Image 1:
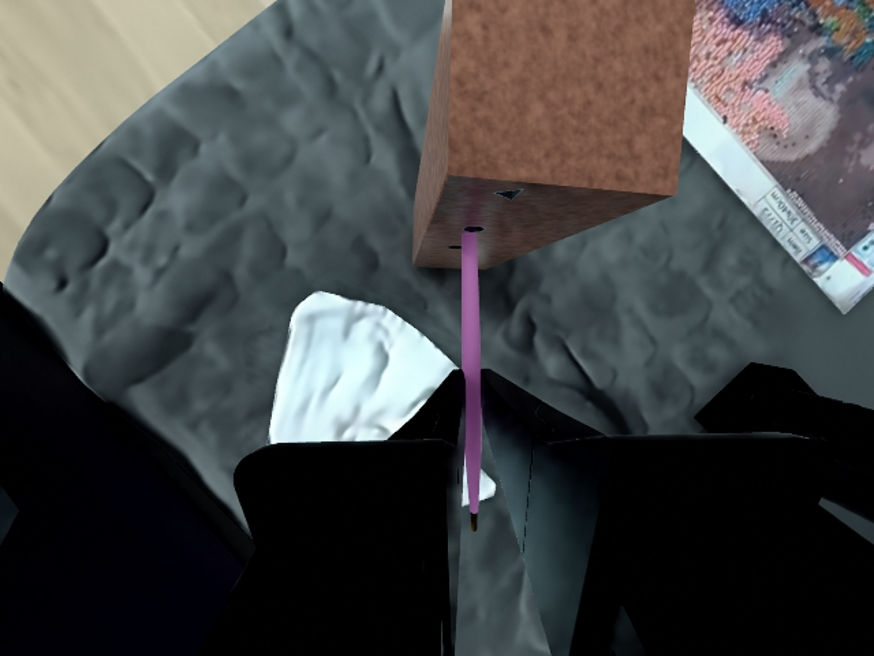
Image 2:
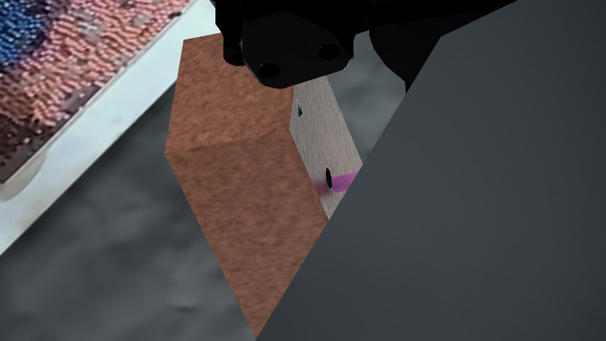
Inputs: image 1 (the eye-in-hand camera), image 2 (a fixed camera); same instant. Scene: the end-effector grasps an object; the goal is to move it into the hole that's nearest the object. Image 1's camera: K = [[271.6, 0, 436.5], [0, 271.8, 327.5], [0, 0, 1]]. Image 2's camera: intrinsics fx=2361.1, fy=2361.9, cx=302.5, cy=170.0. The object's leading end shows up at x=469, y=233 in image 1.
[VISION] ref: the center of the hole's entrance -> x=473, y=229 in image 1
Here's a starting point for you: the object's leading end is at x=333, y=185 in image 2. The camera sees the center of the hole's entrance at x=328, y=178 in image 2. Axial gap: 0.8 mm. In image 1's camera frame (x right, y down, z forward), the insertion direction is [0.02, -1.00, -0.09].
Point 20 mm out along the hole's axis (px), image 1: x=471, y=287
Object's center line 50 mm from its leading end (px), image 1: x=471, y=368
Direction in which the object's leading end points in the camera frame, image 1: [-0.04, -0.99, -0.15]
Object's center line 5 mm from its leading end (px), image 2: x=348, y=182
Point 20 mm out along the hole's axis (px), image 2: x=387, y=167
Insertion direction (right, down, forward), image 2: [-0.95, 0.17, 0.27]
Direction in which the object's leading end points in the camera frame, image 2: [-0.97, 0.18, 0.18]
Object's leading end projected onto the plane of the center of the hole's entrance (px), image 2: x=330, y=185
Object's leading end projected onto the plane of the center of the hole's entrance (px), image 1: x=469, y=231
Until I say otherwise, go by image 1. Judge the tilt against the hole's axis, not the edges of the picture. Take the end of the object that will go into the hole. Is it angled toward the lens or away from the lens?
Toward the lens
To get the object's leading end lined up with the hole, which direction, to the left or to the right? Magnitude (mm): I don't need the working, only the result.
Right, 1.7 mm
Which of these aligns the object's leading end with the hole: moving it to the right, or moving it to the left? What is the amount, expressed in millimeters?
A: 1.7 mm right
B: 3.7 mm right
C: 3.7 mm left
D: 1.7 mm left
A
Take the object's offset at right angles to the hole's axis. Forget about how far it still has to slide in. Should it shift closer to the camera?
Yes
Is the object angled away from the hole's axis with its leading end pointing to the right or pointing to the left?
Left
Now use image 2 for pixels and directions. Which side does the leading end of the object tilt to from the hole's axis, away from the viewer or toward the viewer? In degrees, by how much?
Toward, 5°
